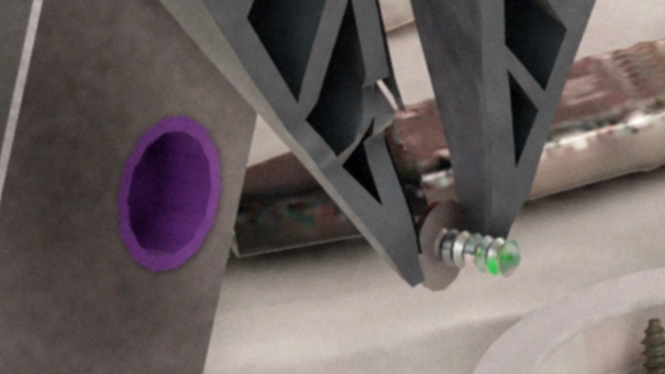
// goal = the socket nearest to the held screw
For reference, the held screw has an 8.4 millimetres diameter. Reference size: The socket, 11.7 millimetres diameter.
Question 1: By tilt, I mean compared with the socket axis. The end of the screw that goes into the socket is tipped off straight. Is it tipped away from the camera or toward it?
toward
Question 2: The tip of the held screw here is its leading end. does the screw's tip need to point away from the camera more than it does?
yes
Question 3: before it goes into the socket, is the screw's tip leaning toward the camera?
yes
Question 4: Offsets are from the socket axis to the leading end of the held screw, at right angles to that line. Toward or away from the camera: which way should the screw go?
Toward the camera
